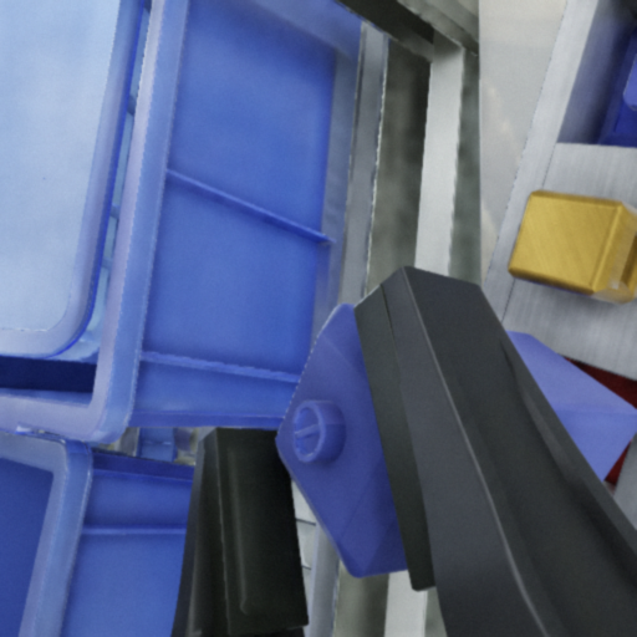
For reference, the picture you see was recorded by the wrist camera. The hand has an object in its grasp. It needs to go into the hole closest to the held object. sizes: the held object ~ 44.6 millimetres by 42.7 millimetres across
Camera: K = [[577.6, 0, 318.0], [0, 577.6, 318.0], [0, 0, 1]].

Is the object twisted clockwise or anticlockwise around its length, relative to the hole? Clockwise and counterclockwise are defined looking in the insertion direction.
clockwise
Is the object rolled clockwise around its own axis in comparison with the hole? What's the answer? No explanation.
yes
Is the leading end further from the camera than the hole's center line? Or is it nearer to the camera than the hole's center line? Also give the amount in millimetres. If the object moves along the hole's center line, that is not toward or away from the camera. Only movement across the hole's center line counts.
nearer, 2.8 mm
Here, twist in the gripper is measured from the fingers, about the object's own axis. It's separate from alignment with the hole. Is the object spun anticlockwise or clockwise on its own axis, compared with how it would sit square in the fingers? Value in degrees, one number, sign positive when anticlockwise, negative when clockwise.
32
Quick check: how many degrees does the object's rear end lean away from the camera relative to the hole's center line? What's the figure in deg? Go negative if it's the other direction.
10
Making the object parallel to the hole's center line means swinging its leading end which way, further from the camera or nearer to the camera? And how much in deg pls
further, 10°
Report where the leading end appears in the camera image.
(537, 434)
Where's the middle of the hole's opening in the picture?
(543, 433)
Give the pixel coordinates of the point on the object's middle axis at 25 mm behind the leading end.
(478, 433)
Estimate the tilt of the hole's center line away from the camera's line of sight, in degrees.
24°
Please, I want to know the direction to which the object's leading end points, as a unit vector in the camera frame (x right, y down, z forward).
[0.82, 0.12, 0.56]
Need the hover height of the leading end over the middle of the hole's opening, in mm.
10.2 mm
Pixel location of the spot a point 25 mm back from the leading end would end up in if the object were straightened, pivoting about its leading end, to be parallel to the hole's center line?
(495, 442)
